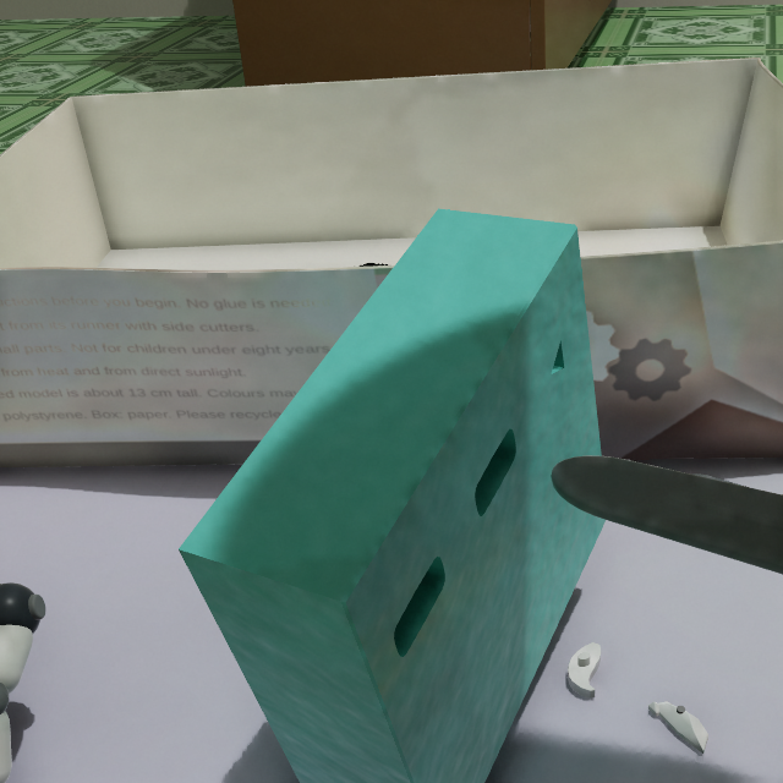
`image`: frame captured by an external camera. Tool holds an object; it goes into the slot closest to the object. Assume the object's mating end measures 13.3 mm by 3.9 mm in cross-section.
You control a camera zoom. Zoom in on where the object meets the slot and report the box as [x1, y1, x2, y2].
[343, 140, 783, 580]
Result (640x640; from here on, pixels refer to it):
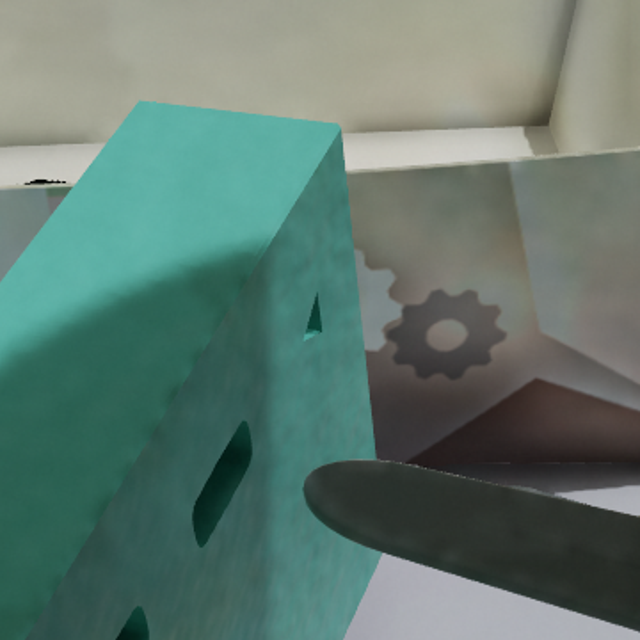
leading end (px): (304, 483)
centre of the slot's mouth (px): (223, 483)
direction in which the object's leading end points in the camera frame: [-0.87, -0.21, 0.44]
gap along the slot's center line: 13 mm
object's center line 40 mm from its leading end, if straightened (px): (633, 559)
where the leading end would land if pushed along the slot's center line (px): (213, 462)
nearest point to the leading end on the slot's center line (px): (313, 504)

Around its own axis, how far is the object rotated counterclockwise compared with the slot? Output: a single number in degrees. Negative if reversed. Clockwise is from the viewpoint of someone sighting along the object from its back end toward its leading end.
3

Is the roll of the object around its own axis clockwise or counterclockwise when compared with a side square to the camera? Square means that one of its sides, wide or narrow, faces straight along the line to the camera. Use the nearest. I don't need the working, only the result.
clockwise

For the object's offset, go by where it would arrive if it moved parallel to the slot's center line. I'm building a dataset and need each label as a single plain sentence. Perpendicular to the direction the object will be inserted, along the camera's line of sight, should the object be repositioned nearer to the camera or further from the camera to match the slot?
It should be repositioned further from the camera.

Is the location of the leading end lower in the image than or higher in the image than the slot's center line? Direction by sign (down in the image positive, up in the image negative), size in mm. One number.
-2

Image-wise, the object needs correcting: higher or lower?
Lower
